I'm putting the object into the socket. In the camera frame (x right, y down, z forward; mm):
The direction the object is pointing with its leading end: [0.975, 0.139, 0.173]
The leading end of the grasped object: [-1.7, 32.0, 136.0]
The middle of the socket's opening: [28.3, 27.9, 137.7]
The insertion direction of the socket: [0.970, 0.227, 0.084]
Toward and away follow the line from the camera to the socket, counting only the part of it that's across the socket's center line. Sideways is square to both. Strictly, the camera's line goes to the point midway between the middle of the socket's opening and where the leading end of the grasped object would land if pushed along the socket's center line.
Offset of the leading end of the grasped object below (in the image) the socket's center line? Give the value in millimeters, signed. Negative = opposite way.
+10.5
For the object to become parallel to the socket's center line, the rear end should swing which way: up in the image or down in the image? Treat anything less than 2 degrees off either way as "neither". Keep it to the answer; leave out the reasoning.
Up
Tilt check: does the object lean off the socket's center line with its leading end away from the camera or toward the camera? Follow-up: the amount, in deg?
Away, 4 degrees
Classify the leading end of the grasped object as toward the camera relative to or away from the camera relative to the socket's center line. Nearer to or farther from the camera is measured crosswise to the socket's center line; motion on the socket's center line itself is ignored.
Away
